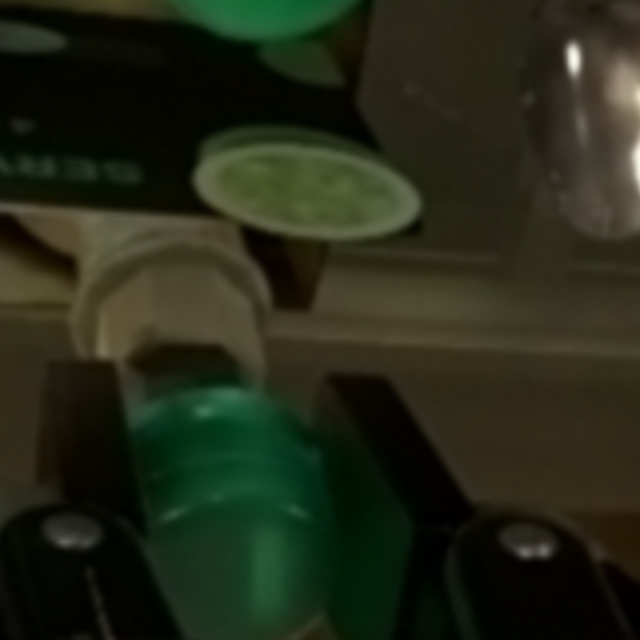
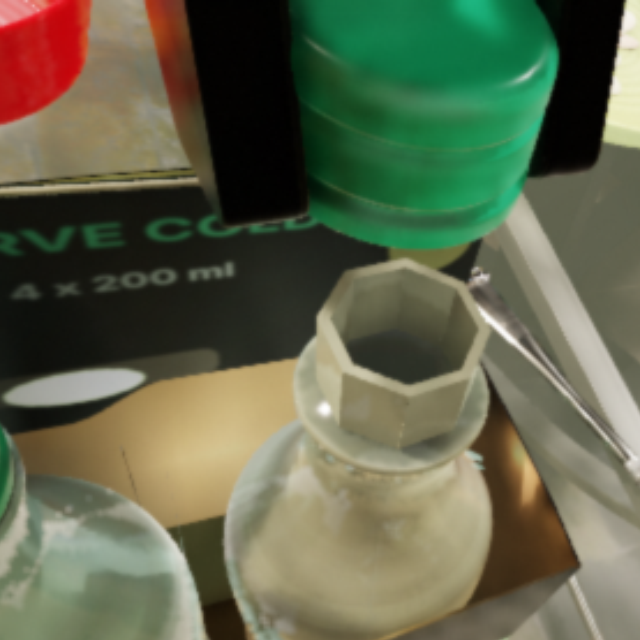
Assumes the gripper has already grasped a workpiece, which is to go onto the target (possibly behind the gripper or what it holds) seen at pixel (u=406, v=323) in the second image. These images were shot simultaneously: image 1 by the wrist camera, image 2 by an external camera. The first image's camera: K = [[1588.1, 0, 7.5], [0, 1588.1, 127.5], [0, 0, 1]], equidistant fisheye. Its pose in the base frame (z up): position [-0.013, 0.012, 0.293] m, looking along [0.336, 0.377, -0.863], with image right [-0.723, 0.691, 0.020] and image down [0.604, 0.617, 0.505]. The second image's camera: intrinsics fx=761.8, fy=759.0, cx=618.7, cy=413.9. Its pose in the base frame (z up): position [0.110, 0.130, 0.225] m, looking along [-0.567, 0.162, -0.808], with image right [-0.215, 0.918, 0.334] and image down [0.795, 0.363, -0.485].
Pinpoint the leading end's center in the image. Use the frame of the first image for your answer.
(203, 476)
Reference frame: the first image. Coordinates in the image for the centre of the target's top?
(184, 395)
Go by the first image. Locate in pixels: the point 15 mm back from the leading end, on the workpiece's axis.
(220, 573)
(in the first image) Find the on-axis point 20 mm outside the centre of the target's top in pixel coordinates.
(203, 510)
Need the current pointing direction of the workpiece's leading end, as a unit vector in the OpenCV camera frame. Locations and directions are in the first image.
[-0.01, -0.48, 0.88]
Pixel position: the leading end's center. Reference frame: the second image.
(397, 158)
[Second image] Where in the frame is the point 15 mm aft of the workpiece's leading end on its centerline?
(412, 22)
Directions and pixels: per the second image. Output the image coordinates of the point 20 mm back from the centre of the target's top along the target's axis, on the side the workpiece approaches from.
(428, 208)
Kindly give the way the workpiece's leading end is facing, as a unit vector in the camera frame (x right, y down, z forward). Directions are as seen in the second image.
[-0.32, 0.51, 0.80]
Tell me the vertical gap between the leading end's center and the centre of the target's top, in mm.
20.9 mm
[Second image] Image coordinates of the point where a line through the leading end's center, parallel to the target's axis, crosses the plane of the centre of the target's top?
(381, 286)
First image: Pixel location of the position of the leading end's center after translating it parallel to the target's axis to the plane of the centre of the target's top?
(182, 356)
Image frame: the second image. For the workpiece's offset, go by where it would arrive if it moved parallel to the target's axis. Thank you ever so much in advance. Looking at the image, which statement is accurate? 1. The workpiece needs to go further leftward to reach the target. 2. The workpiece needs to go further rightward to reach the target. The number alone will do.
2
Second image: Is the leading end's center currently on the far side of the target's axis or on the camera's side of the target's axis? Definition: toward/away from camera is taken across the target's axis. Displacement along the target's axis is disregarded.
far side
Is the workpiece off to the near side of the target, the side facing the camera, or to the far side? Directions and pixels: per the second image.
far
